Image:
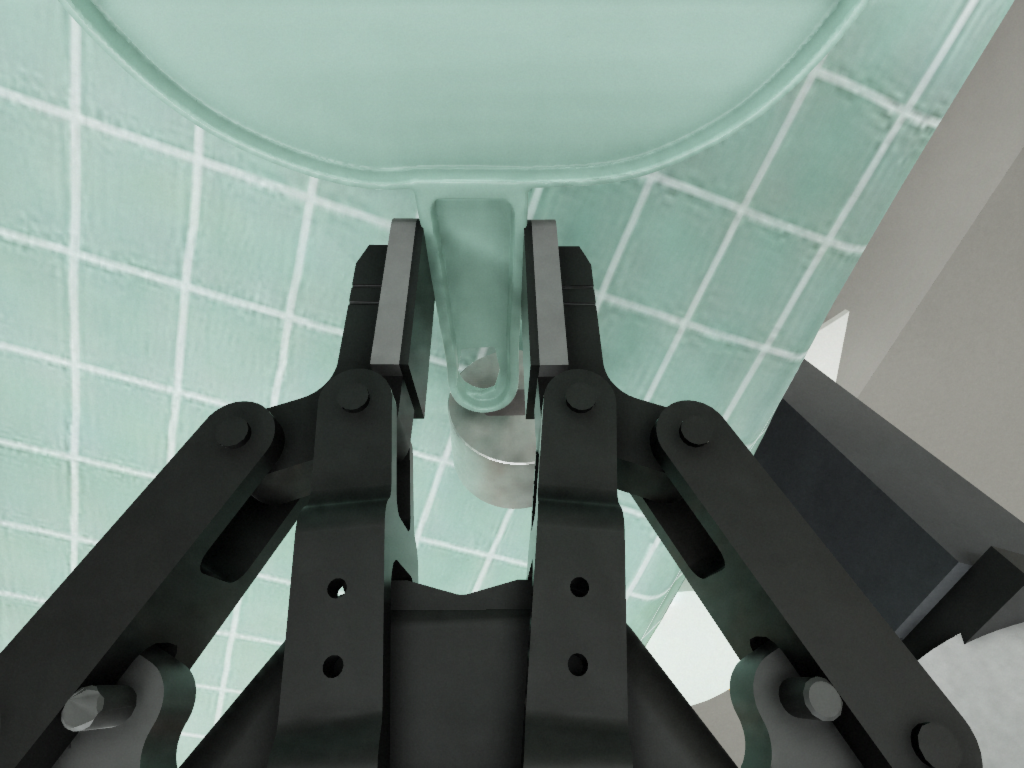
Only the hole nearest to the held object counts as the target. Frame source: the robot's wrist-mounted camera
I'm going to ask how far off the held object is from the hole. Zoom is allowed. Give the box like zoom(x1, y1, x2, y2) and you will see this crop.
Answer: zoom(360, 190, 610, 440)
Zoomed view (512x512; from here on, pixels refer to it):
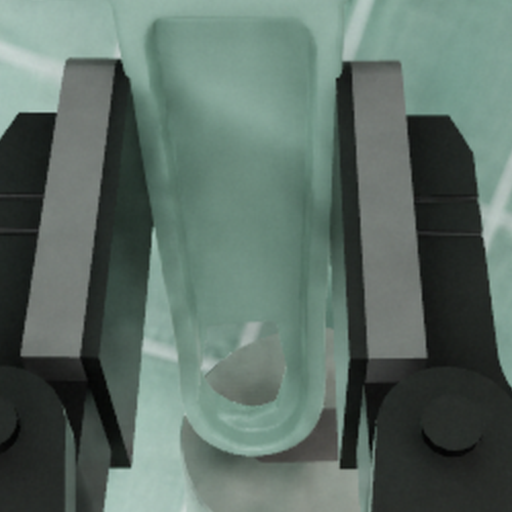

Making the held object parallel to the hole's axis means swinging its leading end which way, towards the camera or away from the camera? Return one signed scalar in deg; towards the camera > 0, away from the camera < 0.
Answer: 1

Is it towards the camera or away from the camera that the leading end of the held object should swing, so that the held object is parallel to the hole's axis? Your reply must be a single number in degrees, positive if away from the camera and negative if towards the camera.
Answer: -1

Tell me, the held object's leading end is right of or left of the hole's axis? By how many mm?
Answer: left, 10.5 mm

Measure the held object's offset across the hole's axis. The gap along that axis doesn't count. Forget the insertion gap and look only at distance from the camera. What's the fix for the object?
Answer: Move it away from the camera.

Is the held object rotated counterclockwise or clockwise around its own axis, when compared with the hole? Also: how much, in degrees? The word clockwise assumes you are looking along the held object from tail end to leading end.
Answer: clockwise, 1°

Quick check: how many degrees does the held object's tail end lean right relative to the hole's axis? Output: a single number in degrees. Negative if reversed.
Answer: -2

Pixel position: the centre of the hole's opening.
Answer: x=322, y=434

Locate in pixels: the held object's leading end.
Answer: x=254, y=436

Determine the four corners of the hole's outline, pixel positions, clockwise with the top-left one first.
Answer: x=251, y=409, x=390, y=407, x=396, y=460, x=252, y=462

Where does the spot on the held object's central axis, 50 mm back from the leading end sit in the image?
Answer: x=240, y=198

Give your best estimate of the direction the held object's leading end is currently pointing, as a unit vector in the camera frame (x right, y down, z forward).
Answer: [-0.01, 0.58, 0.81]

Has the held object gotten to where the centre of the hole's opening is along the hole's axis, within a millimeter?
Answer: yes

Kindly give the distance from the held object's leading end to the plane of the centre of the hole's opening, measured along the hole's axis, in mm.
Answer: 0.5 mm

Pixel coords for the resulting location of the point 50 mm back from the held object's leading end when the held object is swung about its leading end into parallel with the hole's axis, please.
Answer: x=252, y=191

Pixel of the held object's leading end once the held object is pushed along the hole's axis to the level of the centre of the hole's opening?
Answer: x=254, y=438
